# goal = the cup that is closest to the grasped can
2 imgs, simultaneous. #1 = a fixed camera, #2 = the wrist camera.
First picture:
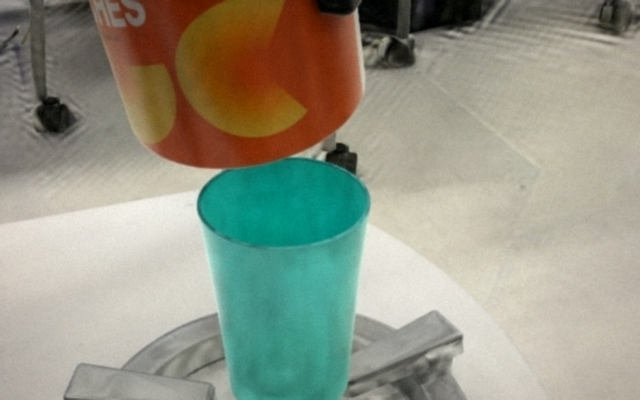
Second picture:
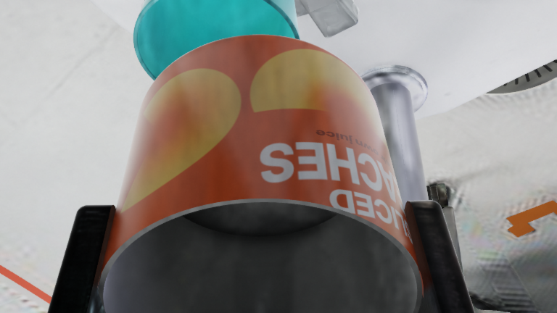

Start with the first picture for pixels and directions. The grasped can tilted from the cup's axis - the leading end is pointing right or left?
Right
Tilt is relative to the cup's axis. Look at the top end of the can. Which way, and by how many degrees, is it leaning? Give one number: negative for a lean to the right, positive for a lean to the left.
+8°
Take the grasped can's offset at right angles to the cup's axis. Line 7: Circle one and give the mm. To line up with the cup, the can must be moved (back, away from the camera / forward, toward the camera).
Forward, toward the camera, 11.5 mm
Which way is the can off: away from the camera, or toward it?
away
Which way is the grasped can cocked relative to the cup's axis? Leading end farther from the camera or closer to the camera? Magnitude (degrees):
Farther, 9 degrees
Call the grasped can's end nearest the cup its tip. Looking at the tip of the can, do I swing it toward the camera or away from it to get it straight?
Toward
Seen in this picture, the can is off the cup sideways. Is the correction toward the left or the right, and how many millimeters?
Toward the right, 9.0 mm
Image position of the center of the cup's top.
(283, 198)
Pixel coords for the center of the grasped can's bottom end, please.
(247, 95)
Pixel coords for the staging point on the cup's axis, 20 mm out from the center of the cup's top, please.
(282, 135)
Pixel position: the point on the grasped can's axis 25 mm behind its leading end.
(230, 15)
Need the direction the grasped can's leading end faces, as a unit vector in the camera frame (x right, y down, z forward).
[0.13, 0.74, 0.66]
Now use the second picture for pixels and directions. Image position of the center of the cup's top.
(217, 52)
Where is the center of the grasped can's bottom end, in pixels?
(259, 137)
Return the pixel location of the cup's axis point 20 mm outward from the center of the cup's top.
(211, 103)
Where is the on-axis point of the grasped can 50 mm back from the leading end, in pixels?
(261, 290)
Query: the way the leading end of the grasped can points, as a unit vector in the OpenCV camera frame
[-0.03, -0.66, 0.75]
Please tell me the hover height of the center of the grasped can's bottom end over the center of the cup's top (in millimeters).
26.6 mm
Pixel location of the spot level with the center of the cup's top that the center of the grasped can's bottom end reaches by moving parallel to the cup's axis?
(263, 68)
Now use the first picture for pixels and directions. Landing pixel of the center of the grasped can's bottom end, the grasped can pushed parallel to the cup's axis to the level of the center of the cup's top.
(251, 178)
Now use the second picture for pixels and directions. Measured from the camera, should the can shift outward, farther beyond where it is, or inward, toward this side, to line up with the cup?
Inward
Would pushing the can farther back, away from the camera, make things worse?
Yes
